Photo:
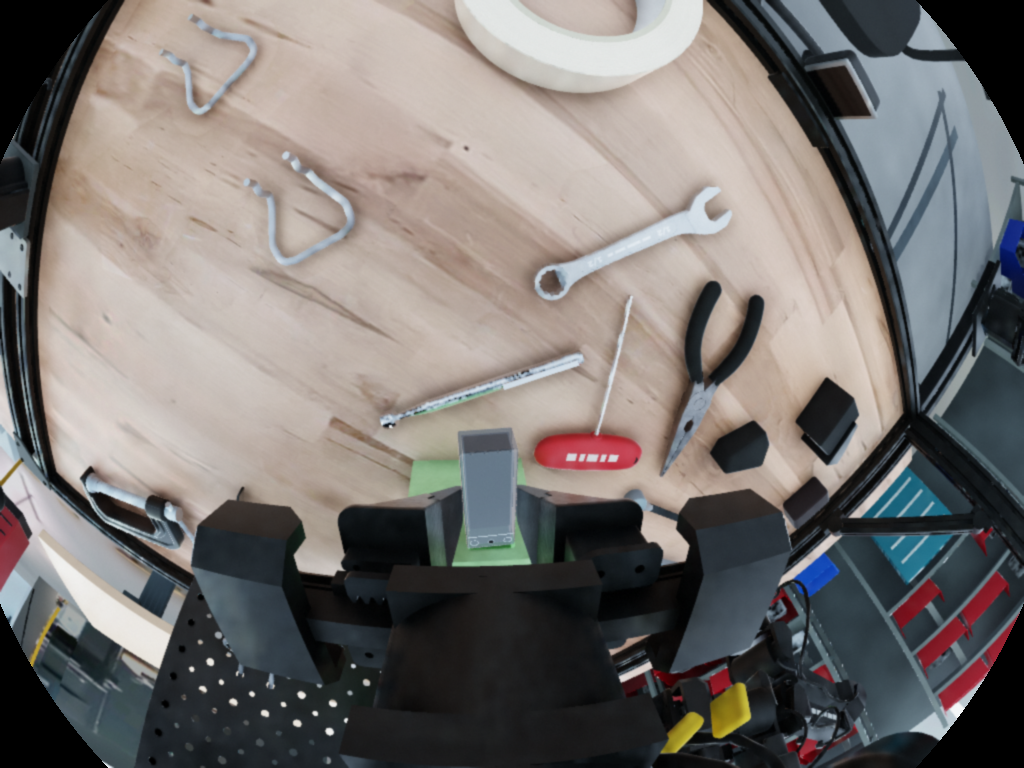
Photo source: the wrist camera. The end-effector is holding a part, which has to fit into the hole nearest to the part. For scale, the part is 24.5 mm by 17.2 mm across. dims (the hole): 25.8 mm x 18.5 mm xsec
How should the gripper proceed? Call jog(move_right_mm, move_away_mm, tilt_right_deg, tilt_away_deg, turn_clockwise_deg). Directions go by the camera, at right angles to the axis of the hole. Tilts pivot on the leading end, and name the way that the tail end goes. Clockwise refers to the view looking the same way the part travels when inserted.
jog(0.8, 7.4, 1, 0, 3)

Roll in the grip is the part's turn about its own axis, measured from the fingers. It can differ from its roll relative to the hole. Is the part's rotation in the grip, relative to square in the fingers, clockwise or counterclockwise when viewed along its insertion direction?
Counterclockwise

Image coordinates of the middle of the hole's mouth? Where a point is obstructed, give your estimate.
(490, 536)

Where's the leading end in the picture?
(489, 534)

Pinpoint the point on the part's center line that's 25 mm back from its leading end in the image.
(488, 503)

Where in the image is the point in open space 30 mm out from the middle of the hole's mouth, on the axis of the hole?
(490, 500)

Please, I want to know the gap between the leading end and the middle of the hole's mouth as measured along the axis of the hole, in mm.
10.5

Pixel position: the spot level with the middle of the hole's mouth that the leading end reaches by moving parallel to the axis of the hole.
(489, 546)

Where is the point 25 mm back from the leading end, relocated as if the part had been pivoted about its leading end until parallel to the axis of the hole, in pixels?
(488, 503)
